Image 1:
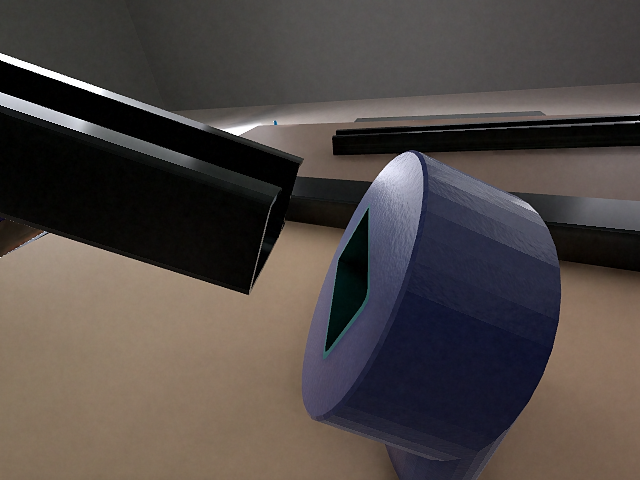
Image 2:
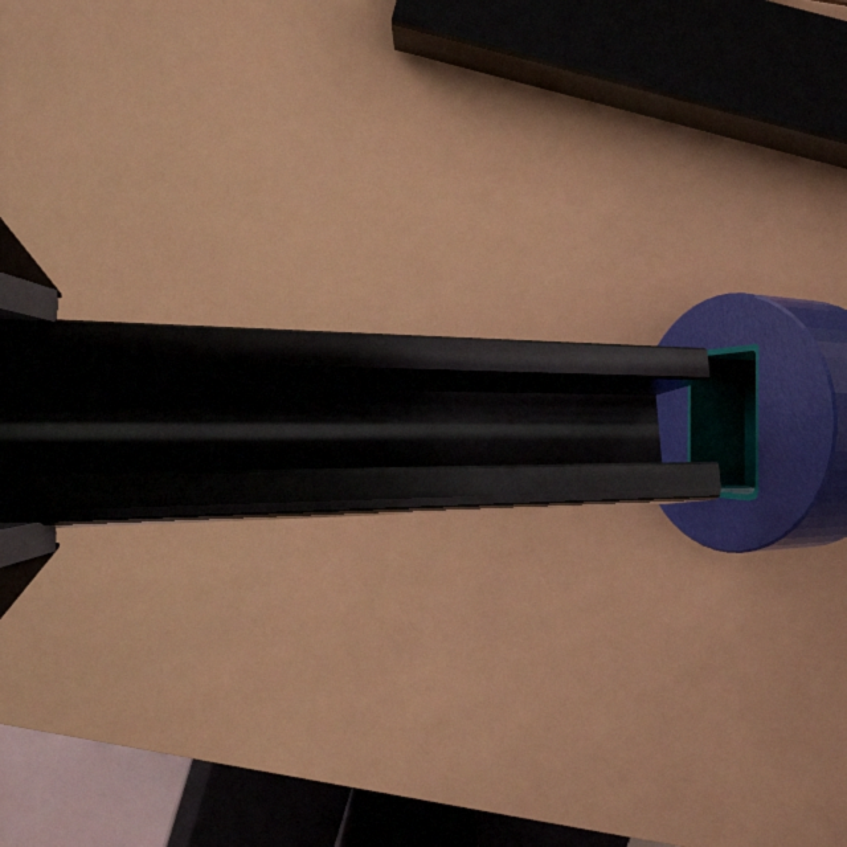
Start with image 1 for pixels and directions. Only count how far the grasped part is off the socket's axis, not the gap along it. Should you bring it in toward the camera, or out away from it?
Out away from it
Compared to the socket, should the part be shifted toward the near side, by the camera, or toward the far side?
Toward the far side, 7.7 mm.
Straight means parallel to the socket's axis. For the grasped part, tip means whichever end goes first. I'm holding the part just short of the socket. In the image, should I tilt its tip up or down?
Down
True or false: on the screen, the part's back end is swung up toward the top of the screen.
False
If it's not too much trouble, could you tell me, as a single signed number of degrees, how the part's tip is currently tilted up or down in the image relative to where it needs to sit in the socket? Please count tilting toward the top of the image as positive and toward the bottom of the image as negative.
+4°
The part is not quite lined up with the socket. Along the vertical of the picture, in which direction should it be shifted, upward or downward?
Downward
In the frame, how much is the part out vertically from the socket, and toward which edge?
7.0 mm, toward the top edge
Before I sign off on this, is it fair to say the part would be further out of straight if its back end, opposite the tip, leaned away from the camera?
Yes
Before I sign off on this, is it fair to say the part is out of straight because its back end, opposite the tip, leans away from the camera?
Yes
